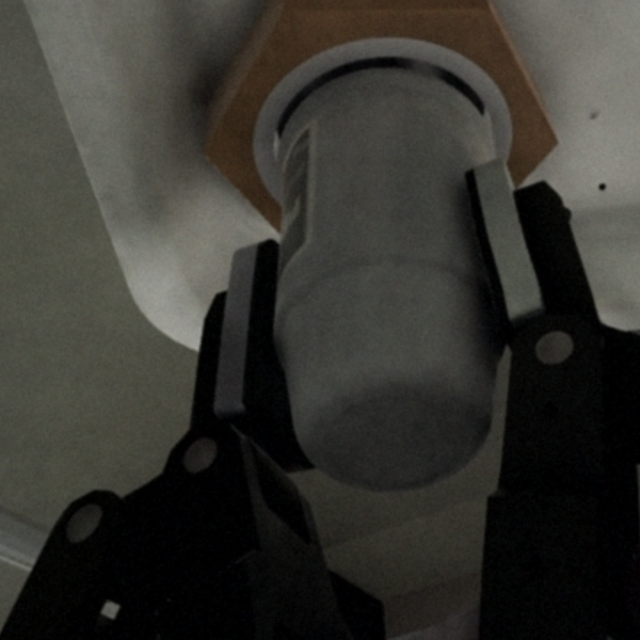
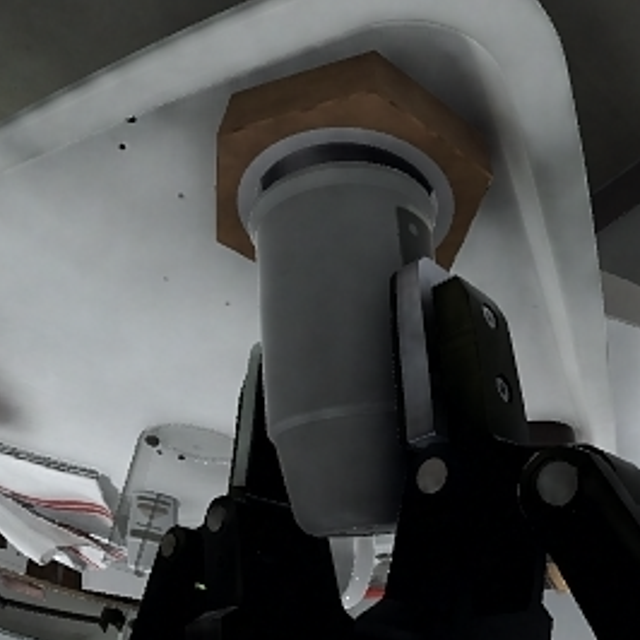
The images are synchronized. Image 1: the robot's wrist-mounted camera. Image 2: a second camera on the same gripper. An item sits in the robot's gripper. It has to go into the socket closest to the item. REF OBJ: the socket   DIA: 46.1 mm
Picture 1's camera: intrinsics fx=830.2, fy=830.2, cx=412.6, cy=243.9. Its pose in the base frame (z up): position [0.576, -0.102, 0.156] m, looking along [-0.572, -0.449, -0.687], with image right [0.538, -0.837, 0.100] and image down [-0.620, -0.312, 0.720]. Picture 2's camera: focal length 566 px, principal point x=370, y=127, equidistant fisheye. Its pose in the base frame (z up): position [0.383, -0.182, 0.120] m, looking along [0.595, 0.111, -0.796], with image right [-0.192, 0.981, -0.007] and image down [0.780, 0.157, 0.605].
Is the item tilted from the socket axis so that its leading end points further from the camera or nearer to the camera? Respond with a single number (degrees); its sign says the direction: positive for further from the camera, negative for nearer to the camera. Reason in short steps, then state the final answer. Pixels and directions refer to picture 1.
Leading end at x=386, y=165
50 mm back along its center line: x=390, y=331
If it were straight, that would be at x=410, y=360
The difference has a component of 27.7 px nearer to the camera
At about 3.64 px/mm, that's 27.7 / 3.64 = 7.6 mm
Its rear end leans asin(7.6 / 50) = 9° that way, so its leading end points further from the camera
Answer: 9
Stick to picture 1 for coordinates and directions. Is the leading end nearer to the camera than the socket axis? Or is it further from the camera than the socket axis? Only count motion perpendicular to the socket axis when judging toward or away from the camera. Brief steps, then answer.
Picture 1: leading end at x=386, y=165, socket at x=384, y=149
Picture 2: leading end at x=341, y=222, socket at x=345, y=214
Let g be the gap along the axis, d the offset away from picture 1's camera, and s the offset to the right in picture 1
s ≈ 0.1 mm
In picture 1 it looks 3.2 mm out along the axis: 0.64 g + 0.77 d = 3.2
In picture 2 it looks 2.0 mm out along the axis: 0.72 g - 0.6 d + 0.34 s = 2.0
Solving: g = 3.7 mm, d = 1.1 mm
Answer: Further
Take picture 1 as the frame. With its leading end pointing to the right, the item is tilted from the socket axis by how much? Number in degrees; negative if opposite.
3
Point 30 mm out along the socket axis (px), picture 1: x=396, y=253
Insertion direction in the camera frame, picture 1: [-0.10, -0.72, 0.69]
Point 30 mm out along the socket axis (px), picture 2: x=339, y=313
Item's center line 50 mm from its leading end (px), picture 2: x=361, y=420
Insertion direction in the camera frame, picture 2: [0.01, -0.61, 0.80]
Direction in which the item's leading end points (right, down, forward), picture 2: [-0.11, -0.69, 0.72]
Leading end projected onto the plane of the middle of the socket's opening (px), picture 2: x=342, y=211
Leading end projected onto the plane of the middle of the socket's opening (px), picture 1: x=385, y=153
